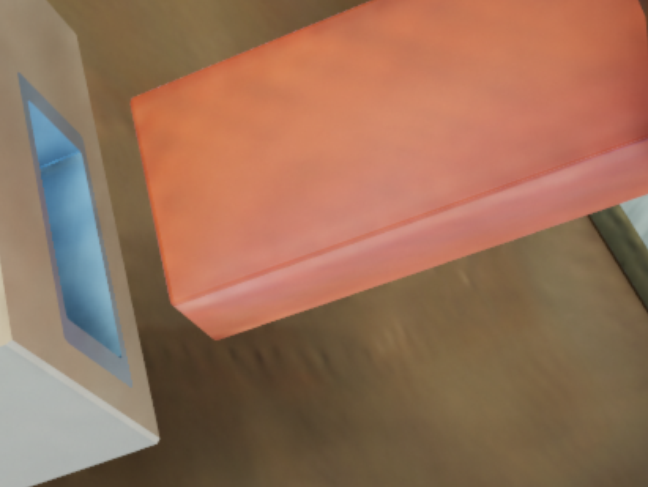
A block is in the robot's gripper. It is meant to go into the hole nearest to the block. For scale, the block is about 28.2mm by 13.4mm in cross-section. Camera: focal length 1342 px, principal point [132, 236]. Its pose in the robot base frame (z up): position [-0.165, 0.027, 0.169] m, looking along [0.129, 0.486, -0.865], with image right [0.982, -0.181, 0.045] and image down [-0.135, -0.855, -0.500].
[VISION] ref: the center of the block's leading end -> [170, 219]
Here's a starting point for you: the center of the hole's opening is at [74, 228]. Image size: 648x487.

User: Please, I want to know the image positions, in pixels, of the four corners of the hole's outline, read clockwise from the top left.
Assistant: [27, 98], [81, 152], [122, 359], [66, 317]

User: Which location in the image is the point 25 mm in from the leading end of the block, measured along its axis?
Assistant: [368, 145]

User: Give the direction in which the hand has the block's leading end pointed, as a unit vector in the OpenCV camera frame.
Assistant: [-0.89, 0.33, 0.30]

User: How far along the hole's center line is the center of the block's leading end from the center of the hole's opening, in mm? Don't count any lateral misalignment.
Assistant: 11 mm

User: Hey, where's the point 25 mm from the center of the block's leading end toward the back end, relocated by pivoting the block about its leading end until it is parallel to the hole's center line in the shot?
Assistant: [368, 143]

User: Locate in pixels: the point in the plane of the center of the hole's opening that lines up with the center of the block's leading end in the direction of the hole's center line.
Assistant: [91, 249]

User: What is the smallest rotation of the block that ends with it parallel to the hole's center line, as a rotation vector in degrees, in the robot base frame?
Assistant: [-1, 1, 1]

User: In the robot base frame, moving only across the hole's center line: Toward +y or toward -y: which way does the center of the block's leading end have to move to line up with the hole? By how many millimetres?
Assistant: 1 mm +y

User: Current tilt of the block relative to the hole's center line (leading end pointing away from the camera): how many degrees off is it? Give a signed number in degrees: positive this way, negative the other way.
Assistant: 1

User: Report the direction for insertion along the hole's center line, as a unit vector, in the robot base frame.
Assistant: [-0.89, 0.00, -0.45]

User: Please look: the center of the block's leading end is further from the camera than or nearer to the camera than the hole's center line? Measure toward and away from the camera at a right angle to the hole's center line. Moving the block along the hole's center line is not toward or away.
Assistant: Further

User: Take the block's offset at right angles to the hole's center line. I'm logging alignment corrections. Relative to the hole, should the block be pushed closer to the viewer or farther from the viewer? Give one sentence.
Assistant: It should be pushed closer to the viewer.

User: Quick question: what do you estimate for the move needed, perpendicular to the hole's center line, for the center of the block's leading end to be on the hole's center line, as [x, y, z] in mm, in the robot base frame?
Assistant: [-1.9, 1.1, 3.8]

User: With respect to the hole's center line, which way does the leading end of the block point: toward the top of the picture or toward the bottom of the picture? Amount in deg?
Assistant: 1° up

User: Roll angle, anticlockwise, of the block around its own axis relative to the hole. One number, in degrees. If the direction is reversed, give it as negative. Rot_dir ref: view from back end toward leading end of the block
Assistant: 1
